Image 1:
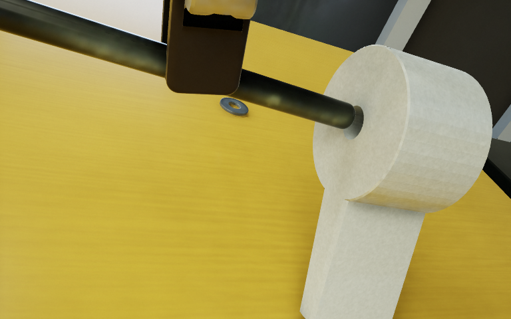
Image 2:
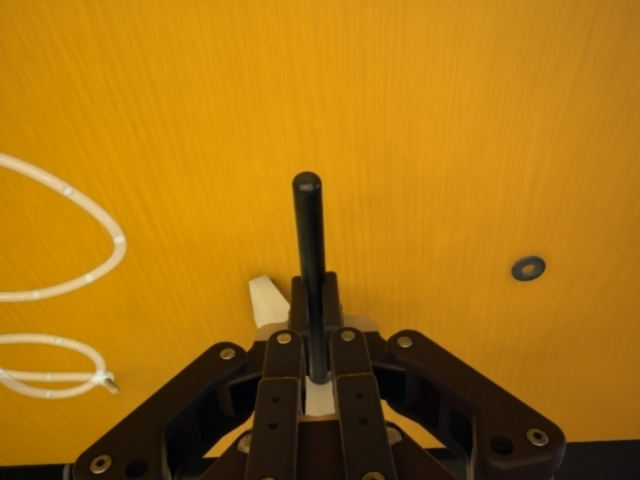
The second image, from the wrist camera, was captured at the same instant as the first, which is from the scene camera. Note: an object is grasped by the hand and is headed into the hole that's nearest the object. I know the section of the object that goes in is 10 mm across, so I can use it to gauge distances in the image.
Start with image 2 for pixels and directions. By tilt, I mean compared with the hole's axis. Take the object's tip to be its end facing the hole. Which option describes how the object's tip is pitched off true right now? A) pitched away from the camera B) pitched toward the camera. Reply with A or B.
A

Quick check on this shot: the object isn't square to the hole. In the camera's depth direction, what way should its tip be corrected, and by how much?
Toward the camera, 4°

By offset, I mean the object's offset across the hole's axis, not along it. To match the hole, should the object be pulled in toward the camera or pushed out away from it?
Pushed out

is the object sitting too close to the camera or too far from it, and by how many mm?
too close to the camera, 2 mm

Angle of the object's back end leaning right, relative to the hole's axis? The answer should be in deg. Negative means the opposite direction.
-1
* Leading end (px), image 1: (350, 117)
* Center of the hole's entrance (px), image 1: (353, 122)
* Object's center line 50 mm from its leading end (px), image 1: (228, 80)
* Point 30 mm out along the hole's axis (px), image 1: (282, 105)
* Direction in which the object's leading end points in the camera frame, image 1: [0.88, 0.20, 0.43]
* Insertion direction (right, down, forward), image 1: [0.91, 0.16, 0.38]
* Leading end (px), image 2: (320, 373)
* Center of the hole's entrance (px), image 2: (320, 373)
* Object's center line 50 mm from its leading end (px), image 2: (316, 312)
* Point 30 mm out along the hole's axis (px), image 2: (319, 336)
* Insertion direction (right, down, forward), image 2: [0.02, 0.76, 0.65]
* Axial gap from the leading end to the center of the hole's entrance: 2 mm
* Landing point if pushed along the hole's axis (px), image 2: (320, 376)
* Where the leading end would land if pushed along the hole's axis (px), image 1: (355, 118)

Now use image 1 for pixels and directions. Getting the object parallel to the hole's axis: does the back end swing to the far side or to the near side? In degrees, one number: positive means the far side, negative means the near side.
3

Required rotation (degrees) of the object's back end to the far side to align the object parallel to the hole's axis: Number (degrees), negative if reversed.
3
